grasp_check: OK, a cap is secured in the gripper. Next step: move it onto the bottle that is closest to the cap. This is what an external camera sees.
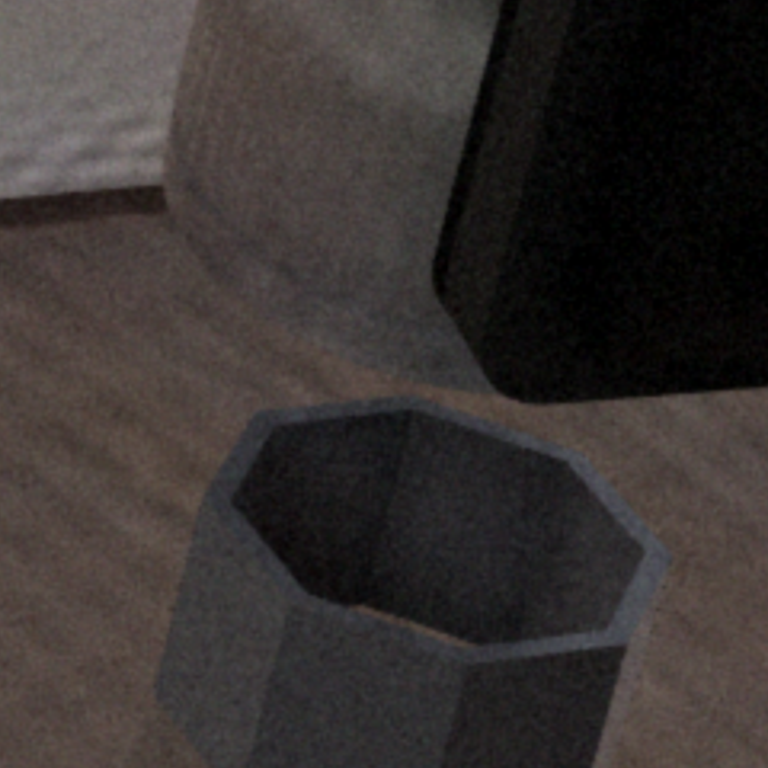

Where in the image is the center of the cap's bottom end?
[447, 219]
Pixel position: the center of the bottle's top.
[438, 526]
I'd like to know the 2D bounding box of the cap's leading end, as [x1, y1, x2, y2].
[161, 49, 728, 397]
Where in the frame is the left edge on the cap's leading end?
[164, 143]
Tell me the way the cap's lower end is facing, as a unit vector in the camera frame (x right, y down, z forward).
[-0.23, 0.78, 0.58]
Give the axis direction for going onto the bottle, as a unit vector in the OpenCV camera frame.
[-0.24, 0.82, 0.53]
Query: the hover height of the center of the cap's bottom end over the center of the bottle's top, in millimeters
16.8
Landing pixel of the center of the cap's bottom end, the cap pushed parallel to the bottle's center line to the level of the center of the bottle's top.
[379, 476]
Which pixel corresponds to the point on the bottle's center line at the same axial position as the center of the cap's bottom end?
[508, 269]
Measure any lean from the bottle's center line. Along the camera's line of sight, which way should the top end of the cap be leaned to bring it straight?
Away from the camera
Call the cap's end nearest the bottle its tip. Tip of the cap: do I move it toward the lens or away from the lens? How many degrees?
Toward the lens, 4°
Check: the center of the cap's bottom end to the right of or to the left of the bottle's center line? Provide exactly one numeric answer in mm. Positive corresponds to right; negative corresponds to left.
-3.8
